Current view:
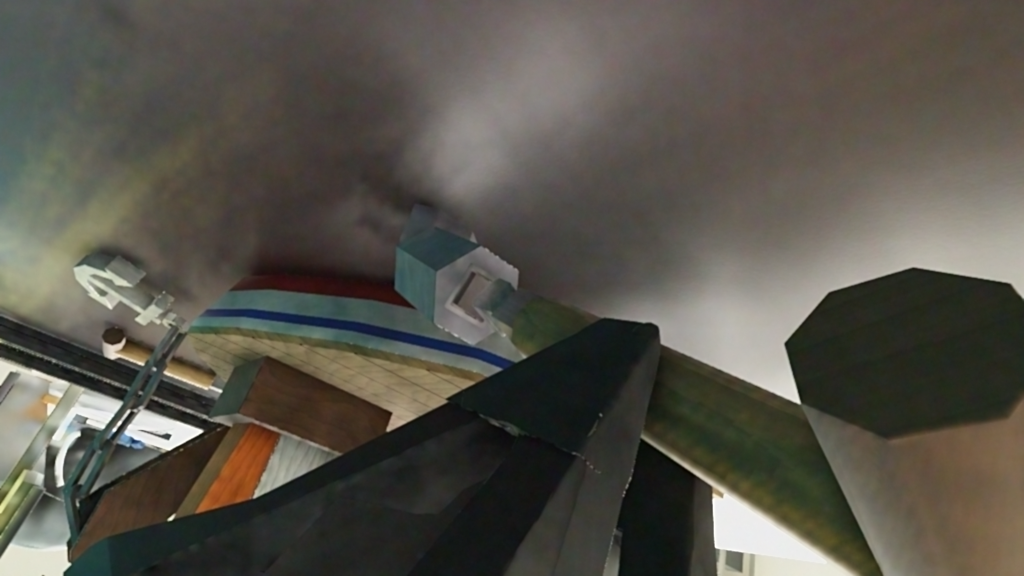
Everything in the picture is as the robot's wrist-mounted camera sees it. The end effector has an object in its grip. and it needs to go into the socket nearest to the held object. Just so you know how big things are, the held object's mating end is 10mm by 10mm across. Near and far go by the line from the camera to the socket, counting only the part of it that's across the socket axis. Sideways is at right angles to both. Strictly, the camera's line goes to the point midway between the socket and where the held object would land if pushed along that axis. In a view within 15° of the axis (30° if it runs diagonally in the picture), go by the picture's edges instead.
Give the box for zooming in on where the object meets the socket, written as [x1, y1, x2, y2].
[390, 180, 570, 360]
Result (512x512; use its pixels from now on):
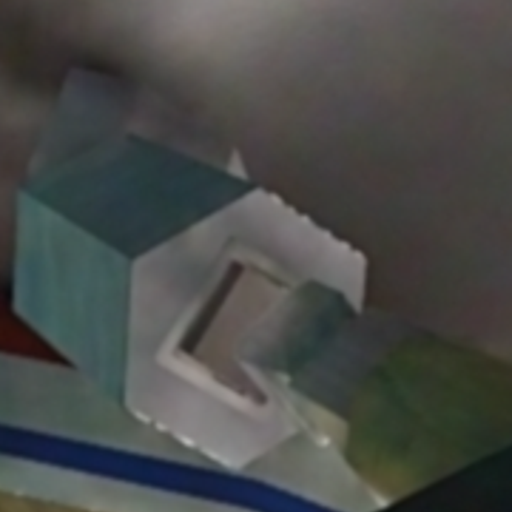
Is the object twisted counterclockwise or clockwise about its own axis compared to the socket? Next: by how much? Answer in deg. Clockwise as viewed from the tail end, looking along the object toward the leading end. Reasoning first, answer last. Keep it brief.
Across its leading end, its midline runs from [251, 375] to [317, 312]
Matched to the socket, that would run from [261, 383] to [308, 304]
So it's rolled about 18° clockwise
Answer: clockwise, 18°
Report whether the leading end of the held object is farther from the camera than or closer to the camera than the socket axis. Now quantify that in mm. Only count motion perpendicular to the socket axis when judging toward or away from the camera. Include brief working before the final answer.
Leading end at [284, 343], socket at [248, 331]
Gap along the axis ≈ 2.9 mm
Pushed straight in, it lands at [272, 336]
Its miss has a component of 23.4 px farther from the camera
Scale that way ≈ 9.53 px/mm
Offset = 23.4 / 9.53 = 2.5 mm
Answer: farther, 2.5 mm
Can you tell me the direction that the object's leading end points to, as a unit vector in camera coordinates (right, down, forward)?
[-0.46, -0.21, 0.86]
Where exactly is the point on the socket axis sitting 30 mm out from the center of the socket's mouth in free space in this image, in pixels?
[397, 424]
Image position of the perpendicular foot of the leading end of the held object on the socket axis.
[260, 338]
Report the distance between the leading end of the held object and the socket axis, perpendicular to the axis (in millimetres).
2.6 mm
